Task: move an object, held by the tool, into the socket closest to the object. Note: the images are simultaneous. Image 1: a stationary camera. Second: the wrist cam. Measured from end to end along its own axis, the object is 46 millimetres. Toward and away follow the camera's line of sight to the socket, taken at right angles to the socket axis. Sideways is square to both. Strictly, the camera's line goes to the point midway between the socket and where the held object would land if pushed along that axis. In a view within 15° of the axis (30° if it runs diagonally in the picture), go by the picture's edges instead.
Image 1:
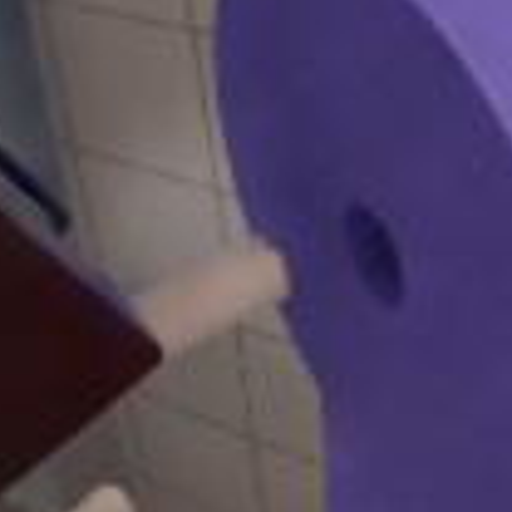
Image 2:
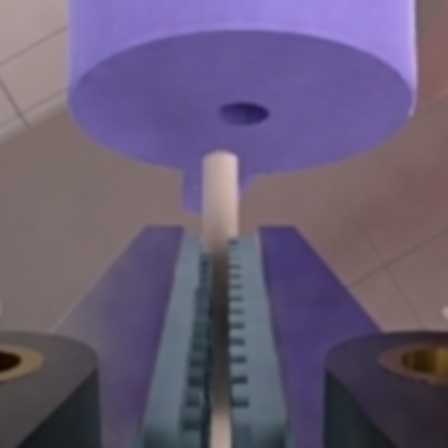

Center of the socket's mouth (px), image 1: [372, 255]
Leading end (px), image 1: [277, 264]
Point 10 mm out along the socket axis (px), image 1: [225, 320]
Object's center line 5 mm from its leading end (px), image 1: [204, 301]
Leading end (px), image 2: [220, 154]
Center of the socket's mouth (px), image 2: [241, 114]
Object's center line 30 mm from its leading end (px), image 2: [221, 400]
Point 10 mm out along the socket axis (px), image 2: [241, 192]
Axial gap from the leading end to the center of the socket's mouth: 5.1 mm
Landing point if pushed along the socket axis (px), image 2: [220, 114]
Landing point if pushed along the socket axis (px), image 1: [350, 233]

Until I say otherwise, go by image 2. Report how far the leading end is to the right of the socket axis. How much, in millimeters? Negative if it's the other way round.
-2.6

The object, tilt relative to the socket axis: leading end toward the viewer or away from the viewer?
Toward

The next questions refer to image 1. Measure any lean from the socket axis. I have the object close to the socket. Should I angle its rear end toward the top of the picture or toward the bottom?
Top

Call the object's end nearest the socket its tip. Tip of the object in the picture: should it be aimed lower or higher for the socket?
lower

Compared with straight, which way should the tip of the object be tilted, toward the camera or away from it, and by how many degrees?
Away from the camera, 4°

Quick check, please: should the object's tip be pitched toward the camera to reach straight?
No
